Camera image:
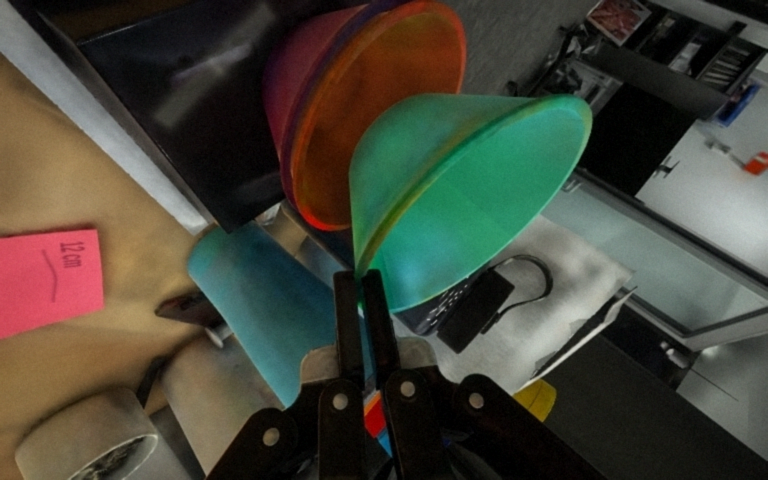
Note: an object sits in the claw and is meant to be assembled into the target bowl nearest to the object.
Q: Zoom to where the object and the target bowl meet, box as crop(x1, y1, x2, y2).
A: crop(210, 0, 560, 350)
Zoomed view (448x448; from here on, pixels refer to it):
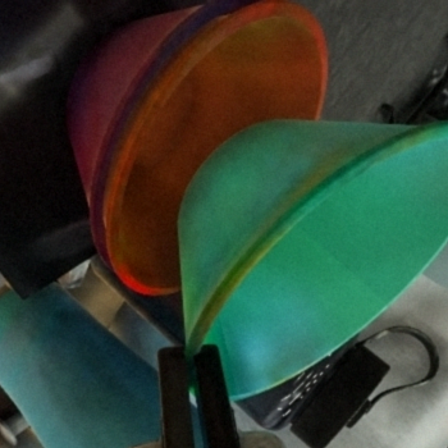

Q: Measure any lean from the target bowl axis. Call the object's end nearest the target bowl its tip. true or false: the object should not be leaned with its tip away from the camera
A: true

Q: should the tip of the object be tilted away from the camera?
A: no

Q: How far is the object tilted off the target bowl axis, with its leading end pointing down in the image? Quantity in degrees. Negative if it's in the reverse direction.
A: -9

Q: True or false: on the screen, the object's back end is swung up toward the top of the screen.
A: False
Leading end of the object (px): (246, 193)
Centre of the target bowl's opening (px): (230, 175)
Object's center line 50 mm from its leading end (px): (327, 280)
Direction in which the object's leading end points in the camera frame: [-0.54, -0.71, 0.45]
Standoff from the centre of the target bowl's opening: 10.1 mm
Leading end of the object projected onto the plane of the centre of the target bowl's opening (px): (227, 180)
